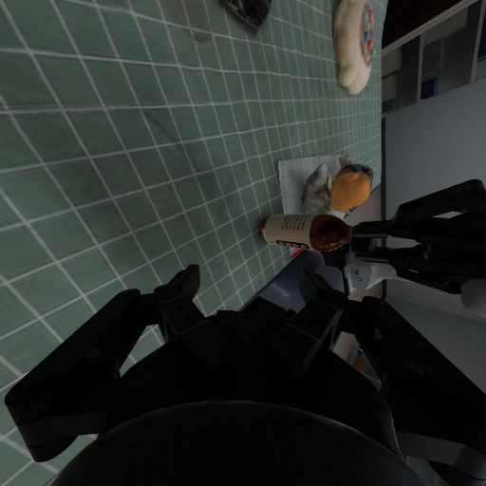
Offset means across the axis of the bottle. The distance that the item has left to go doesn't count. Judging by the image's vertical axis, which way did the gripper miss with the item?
Down
